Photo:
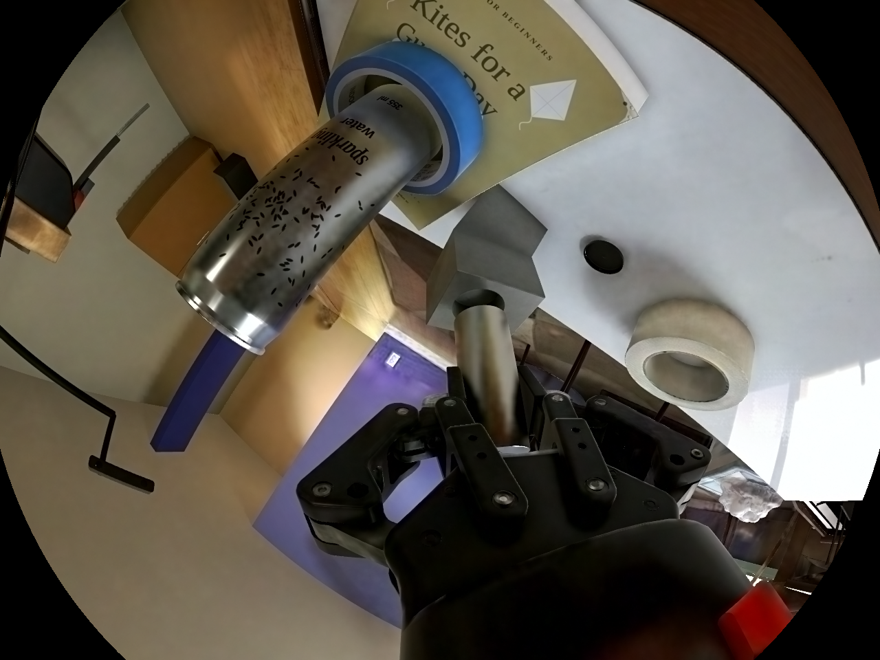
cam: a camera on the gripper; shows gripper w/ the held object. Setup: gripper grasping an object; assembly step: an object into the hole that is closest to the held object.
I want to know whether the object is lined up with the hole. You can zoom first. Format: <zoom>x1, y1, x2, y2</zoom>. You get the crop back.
<zoom>340, 160, 650, 470</zoom>
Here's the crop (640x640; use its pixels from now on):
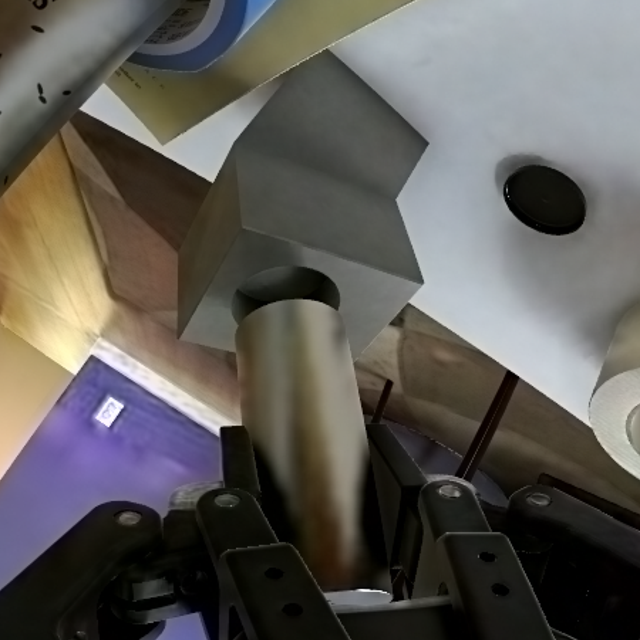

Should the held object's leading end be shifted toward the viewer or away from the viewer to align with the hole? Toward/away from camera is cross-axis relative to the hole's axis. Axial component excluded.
Away

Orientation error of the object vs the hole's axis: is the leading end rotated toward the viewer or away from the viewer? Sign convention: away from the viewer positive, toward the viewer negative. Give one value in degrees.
-3

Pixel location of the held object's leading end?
(290, 334)

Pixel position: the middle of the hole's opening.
(285, 305)

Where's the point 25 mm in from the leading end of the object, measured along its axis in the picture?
(300, 410)

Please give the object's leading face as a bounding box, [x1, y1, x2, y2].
[234, 299, 344, 365]

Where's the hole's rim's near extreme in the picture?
(280, 266)

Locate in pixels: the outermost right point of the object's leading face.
(345, 327)

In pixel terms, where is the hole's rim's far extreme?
(290, 339)

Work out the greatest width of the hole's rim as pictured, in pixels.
110 px

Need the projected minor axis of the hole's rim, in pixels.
73 px

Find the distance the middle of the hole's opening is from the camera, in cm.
20.2 cm

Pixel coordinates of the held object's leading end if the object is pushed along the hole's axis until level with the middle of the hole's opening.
(284, 289)

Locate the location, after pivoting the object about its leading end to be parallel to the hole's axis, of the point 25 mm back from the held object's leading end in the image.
(299, 408)
